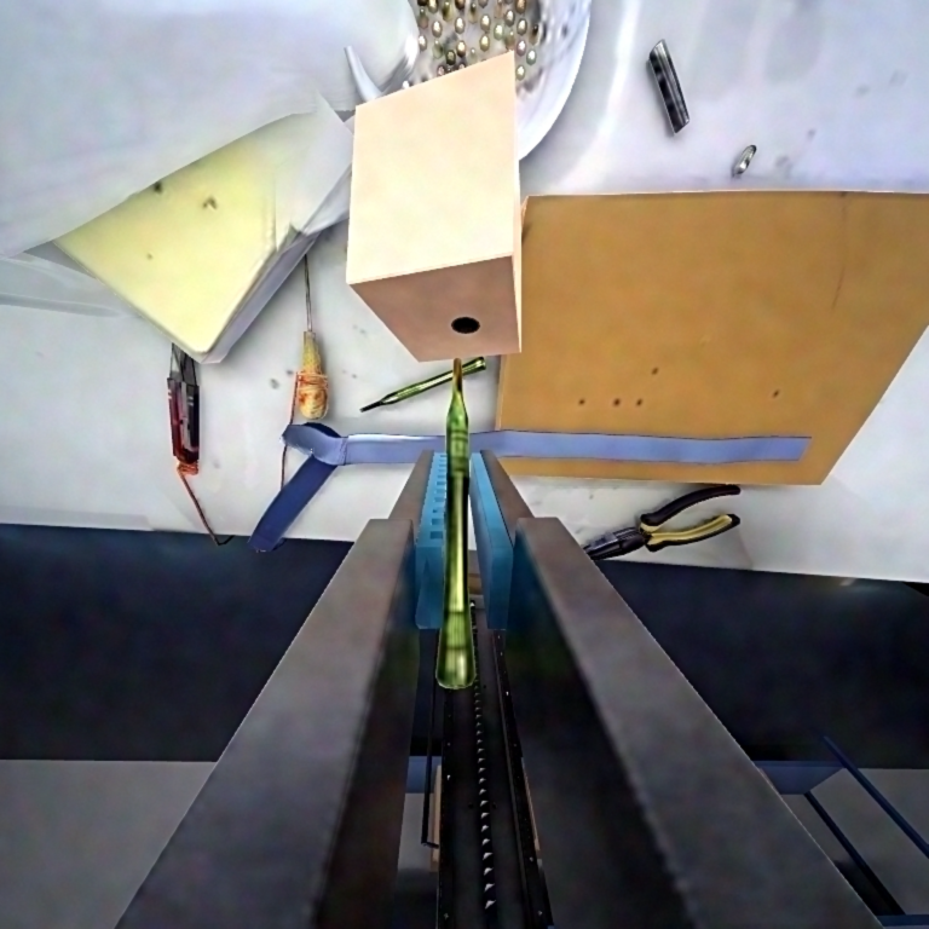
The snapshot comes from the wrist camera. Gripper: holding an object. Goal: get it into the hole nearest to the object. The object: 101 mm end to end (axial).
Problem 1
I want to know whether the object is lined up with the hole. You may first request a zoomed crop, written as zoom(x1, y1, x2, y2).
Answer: zoom(380, 290, 550, 460)
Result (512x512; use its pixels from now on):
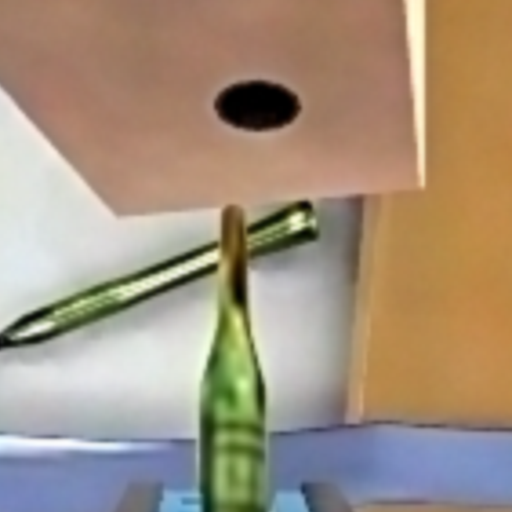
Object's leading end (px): (233, 213)
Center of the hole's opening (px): (257, 107)
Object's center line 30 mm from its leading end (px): (232, 430)
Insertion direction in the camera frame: [0.02, -1.00, 0.08]
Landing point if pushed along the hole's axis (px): (235, 105)
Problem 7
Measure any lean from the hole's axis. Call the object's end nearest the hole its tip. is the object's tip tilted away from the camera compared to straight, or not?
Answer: yes
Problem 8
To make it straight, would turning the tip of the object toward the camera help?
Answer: Yes
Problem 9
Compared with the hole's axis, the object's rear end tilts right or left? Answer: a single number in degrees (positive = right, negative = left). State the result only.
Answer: 1
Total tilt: 15°
